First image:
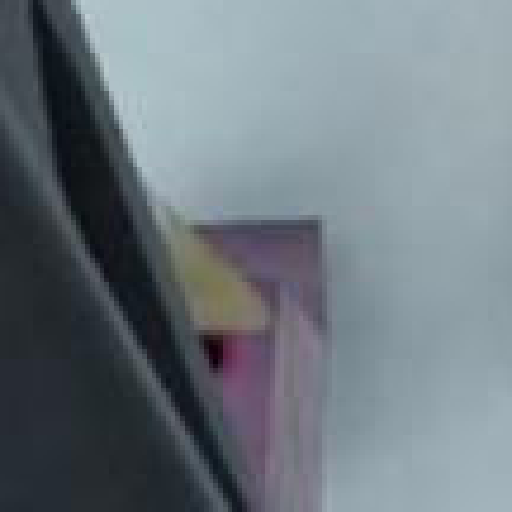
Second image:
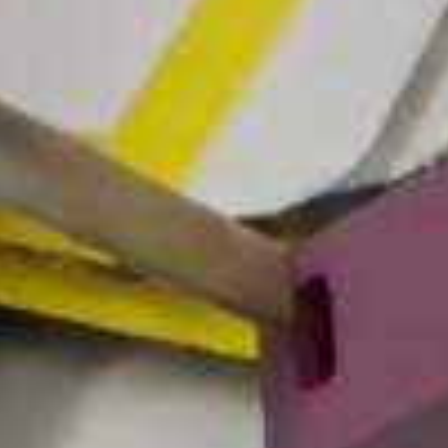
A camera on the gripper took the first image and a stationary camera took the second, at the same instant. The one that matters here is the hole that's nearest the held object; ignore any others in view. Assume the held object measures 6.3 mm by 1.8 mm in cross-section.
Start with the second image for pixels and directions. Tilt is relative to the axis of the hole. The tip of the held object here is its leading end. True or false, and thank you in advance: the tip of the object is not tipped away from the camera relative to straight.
False
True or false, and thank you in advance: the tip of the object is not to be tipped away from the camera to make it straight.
True
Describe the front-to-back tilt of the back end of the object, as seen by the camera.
Leaning toward the camera
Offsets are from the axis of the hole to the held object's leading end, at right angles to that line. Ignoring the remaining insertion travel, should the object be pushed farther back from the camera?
No.
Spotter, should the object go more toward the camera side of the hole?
Yes
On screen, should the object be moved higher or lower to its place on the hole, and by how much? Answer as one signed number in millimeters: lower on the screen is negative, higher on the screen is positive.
-1.2 mm
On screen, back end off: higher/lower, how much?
Lower, 2°
